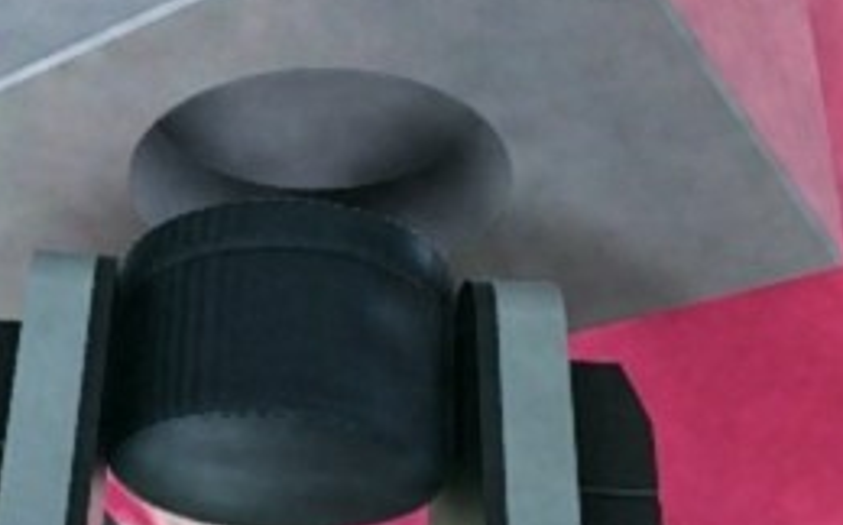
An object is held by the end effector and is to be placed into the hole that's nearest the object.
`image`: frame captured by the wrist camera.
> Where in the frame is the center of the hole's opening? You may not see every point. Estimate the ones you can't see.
(316, 188)
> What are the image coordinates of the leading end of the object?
(284, 281)
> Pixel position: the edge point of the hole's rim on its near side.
(321, 67)
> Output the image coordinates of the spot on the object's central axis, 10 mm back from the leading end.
(280, 389)
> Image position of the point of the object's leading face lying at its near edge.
(285, 193)
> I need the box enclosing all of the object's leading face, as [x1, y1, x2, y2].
[118, 194, 456, 354]
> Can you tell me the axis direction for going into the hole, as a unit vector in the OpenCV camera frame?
[0.10, -0.88, 0.46]
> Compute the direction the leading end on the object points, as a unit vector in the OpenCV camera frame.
[0.10, -0.90, 0.42]
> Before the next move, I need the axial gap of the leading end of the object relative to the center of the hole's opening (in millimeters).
8 mm
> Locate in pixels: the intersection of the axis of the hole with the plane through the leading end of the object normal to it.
(314, 269)
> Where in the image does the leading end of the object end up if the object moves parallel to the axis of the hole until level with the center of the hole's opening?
(287, 201)
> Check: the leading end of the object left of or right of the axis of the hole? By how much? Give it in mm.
left, 2 mm
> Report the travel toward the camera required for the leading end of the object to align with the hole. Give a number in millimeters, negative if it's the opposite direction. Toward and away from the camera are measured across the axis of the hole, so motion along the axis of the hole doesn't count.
2
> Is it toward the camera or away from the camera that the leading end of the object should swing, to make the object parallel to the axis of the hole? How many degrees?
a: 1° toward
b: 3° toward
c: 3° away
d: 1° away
c
